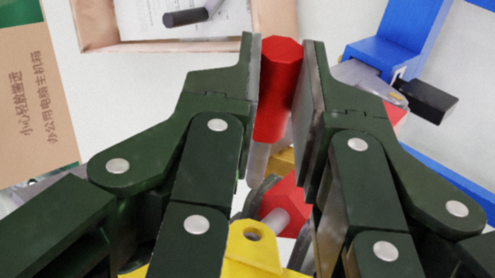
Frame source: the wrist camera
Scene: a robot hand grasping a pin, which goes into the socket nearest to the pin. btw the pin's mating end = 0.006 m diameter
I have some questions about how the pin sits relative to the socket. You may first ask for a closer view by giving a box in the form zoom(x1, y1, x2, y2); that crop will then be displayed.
zoom(160, 60, 360, 260)
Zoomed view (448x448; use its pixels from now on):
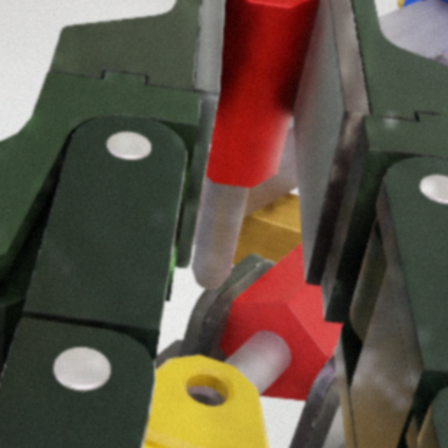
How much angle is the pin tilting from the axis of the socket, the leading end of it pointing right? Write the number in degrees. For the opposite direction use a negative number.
3
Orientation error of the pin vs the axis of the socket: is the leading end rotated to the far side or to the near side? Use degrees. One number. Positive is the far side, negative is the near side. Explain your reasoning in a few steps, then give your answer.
If it were straight, the pin would be seen about 55° from end-on
It's seen about 41° from end-on
Its tail end leans 55 - 41 = 14° to the near side, so its leading end points to the far side
Answer: 14
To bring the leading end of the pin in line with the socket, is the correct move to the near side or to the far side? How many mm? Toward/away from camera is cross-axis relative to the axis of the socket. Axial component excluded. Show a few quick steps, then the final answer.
Leading end at [209, 278], socket at [208, 387]
Gap along the axis ≈ 8.4 mm
Pushed straight in, it lands at [196, 320]
Its miss has a component of 59.8 px to the far side
Scale that way ≈ 4.23 px/mm
Offset = 59.8 / 4.23 = 14.1 mm
Answer: Near side, 14.1 mm
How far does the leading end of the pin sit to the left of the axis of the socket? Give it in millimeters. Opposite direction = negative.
4.8
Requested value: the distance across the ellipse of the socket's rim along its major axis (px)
45 px
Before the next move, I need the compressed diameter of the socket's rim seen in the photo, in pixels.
29 px
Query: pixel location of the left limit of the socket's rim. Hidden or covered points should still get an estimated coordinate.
[186, 380]
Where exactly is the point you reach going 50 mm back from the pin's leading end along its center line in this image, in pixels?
[263, 14]
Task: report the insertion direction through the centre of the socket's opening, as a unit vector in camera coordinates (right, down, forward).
[-0.23, 0.83, 0.51]
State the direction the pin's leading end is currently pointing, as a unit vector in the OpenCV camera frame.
[-0.12, 0.70, 0.70]
